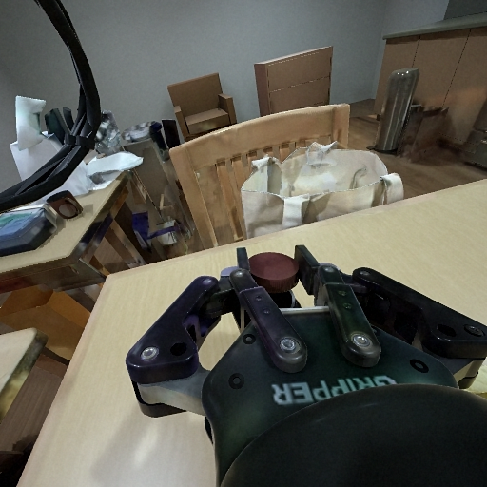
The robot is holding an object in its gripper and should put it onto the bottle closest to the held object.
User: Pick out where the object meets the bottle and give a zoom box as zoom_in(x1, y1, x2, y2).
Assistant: zoom_in(210, 240, 330, 360)
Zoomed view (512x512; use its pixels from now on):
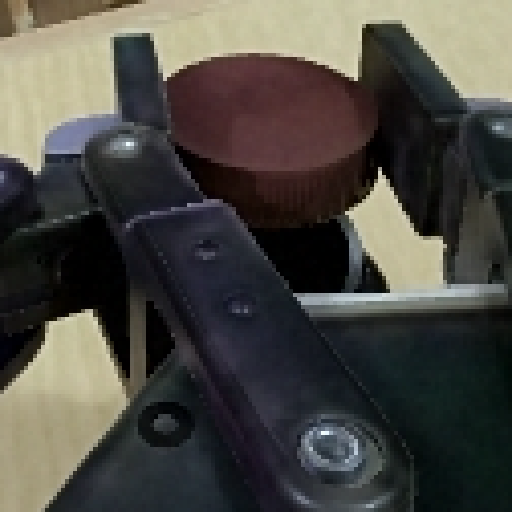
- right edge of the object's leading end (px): [376, 155]
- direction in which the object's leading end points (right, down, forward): [0.01, 0.90, 0.43]
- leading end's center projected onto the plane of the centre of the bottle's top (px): [272, 224]
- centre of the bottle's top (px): [269, 252]
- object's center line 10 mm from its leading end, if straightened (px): [255, 119]
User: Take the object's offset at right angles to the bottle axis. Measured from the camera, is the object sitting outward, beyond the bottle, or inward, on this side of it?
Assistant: Outward
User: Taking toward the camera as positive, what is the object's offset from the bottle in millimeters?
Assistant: -6.3 mm
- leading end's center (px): [261, 155]
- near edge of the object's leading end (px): [280, 228]
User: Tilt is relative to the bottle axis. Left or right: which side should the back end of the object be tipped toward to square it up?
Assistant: Left
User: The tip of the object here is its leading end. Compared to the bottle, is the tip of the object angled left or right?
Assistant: Left.
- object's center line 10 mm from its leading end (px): [263, 108]
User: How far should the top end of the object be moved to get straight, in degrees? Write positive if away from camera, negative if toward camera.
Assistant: -16°
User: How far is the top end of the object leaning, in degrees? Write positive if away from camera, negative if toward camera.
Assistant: +16°
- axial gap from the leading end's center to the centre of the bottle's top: 21.5 mm
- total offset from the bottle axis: 6.5 mm
